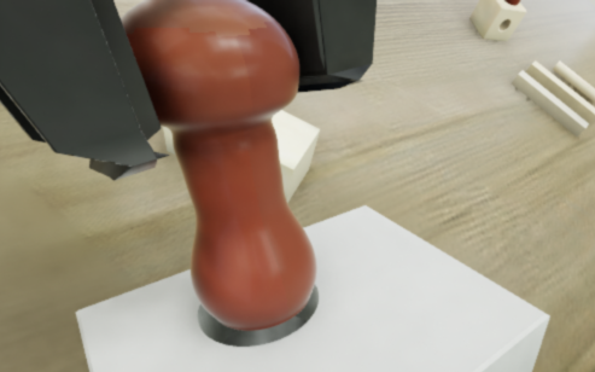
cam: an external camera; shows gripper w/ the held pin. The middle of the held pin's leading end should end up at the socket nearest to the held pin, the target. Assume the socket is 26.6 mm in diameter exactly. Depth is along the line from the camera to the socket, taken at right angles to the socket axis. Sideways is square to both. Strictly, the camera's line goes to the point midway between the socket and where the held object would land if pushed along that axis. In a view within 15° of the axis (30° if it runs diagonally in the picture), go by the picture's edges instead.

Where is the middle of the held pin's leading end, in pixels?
[263, 296]
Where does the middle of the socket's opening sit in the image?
[260, 301]
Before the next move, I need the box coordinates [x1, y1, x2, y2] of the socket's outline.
[197, 266, 318, 346]
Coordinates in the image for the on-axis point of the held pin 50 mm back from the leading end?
[206, 53]
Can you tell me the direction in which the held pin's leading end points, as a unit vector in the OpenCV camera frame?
[0.02, 0.84, 0.54]
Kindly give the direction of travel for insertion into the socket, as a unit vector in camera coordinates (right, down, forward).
[-0.01, 0.84, 0.54]
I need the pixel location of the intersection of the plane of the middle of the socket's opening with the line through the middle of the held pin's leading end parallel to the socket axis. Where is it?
[264, 301]
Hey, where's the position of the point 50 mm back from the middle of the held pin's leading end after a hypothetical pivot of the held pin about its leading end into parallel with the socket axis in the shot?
[213, 53]
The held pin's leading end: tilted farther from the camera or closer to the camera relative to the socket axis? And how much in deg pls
closer, 1°
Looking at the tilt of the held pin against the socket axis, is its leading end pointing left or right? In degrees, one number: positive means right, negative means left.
1
